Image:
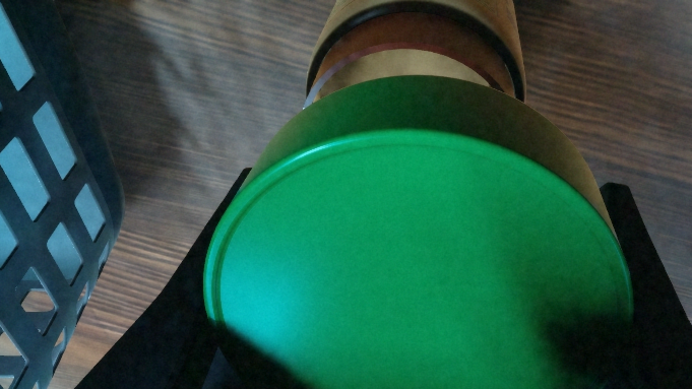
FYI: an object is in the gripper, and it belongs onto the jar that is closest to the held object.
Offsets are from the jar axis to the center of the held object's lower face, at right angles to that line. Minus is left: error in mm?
5 mm
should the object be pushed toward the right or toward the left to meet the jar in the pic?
toward the left
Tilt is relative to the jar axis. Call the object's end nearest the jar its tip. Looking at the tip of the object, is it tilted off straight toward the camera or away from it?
Away
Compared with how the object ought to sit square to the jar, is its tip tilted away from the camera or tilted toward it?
Away from the camera
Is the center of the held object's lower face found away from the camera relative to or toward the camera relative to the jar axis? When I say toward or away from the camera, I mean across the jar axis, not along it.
toward
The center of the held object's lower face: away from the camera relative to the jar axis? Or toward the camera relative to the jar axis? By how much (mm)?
toward, 13 mm
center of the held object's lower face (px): [418, 250]
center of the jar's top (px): [407, 147]
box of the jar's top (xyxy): [298, 41, 518, 228]
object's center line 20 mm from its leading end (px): [410, 324]
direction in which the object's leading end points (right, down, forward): [0.11, -0.52, 0.85]
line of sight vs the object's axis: 35 degrees
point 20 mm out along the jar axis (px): [400, 192]
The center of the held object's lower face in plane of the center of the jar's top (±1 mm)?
no
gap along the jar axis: 53 mm
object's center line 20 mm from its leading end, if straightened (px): [410, 338]
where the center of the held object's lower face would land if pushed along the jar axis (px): [431, 105]
